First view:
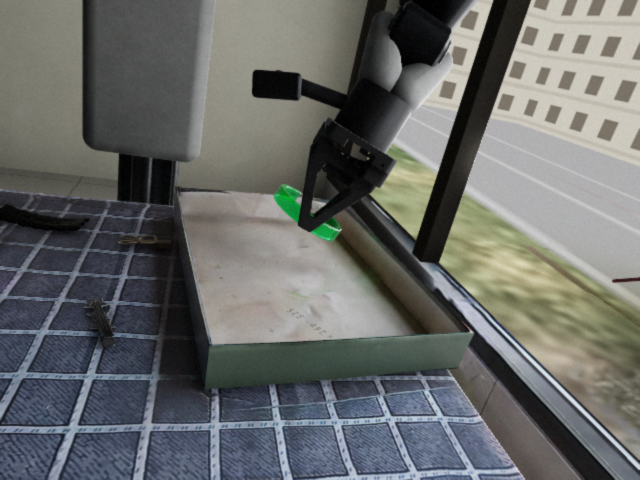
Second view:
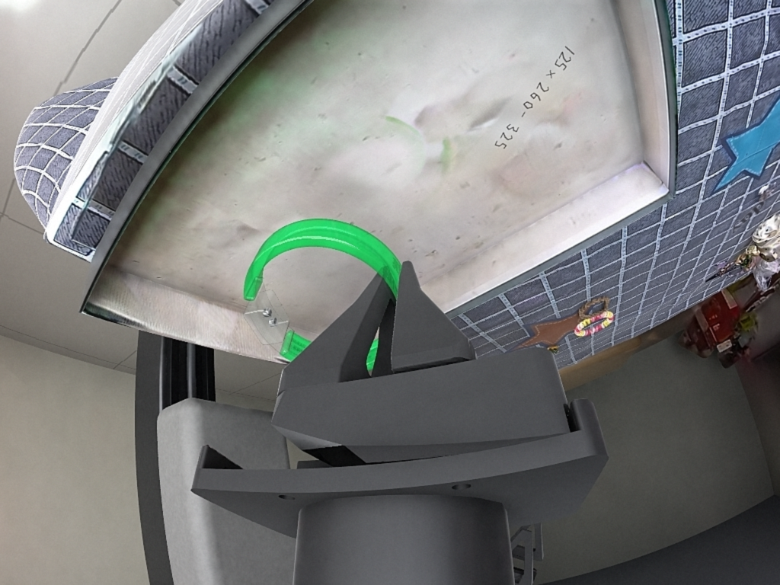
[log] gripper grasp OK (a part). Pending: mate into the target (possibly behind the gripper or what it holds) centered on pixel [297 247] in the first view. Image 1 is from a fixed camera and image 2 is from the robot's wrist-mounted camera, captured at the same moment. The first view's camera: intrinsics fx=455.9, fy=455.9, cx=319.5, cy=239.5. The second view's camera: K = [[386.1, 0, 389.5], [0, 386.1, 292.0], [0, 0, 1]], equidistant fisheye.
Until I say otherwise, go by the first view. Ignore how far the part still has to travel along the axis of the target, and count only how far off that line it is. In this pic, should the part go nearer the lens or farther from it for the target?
Nearer
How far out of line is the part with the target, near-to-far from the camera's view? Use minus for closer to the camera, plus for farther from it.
+37.1 mm
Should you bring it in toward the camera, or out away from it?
In toward the camera
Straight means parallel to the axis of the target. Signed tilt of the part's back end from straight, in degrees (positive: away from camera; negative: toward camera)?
+7°
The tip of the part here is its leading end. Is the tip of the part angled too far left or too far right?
Too far left
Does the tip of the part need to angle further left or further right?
Further right
